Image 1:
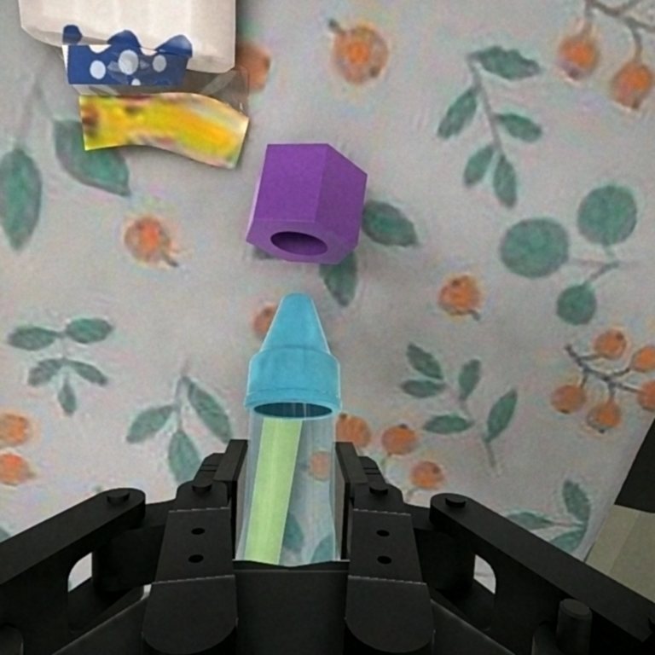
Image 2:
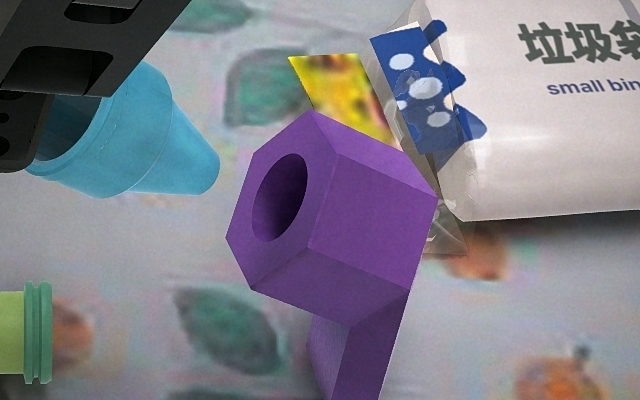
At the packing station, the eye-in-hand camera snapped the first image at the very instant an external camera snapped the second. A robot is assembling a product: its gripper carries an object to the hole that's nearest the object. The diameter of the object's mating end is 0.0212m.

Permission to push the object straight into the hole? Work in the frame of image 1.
Not yet. Swing the object's rear end 7° left and 10° away from the camera, pivoting on its leading end. Shift the object 2.8 mm left. Then guide it straight in.
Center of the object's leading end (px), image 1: (297, 298)
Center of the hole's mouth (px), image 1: (299, 244)
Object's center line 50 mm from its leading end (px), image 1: (292, 433)
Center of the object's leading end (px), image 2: (204, 173)
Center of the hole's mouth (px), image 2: (279, 197)
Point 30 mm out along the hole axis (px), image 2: (172, 152)
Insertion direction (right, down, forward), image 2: [0.79, 0.34, 0.51]
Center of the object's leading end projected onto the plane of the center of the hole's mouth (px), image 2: (280, 205)
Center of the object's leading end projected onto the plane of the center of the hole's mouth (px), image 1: (306, 245)
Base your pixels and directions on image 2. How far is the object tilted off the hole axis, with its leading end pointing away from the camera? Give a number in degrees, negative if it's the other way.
12
